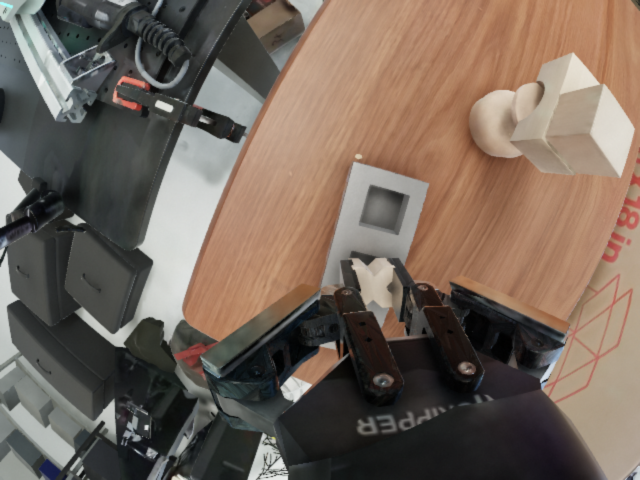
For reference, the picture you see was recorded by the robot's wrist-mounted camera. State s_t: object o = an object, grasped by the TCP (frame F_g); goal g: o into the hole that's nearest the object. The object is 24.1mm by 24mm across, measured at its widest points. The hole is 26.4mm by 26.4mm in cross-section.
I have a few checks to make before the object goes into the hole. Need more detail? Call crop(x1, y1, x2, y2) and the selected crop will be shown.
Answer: crop(300, 220, 400, 320)
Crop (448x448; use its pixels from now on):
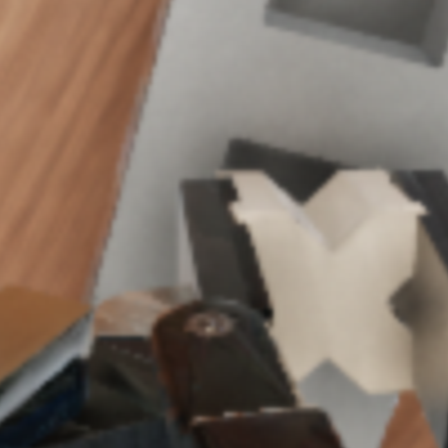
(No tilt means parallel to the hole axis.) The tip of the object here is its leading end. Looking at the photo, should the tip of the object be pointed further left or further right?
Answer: It should be pointed further right.
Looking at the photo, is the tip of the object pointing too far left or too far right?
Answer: It's pointing too far left.
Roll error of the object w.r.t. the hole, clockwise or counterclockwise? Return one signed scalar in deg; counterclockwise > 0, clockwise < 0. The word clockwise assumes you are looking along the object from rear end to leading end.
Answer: 15
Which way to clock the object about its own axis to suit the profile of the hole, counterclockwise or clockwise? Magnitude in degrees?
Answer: clockwise, 15 deg
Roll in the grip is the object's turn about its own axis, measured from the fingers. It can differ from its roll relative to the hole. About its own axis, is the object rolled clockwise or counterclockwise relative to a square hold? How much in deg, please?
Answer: clockwise, 1 deg
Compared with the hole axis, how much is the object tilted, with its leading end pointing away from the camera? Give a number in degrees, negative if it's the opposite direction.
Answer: 5
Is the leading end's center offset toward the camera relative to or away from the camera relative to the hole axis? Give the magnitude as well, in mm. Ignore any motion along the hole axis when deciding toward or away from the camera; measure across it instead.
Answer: 0 mm
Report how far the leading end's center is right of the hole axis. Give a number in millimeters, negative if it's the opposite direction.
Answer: 0
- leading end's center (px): (298, 254)
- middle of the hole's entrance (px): (293, 243)
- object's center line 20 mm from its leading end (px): (322, 294)
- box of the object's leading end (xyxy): [211, 168, 384, 337]
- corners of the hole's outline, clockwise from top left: (229, 135), (406, 180), (351, 343), (180, 303)
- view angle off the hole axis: 21 deg
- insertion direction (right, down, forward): [0.05, -0.24, 0.97]
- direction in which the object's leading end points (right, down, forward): [0.00, -0.13, 0.99]
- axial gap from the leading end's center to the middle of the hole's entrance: 5 mm
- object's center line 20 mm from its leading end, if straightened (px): (313, 310)
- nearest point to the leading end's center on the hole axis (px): (296, 256)
